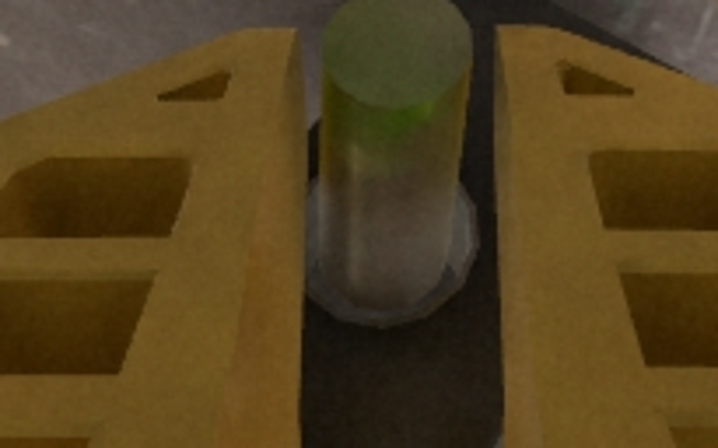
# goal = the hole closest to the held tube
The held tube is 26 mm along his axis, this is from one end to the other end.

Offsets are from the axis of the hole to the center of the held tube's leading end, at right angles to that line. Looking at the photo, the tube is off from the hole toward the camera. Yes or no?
Yes

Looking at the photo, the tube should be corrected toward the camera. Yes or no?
No

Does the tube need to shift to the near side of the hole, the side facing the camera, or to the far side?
far
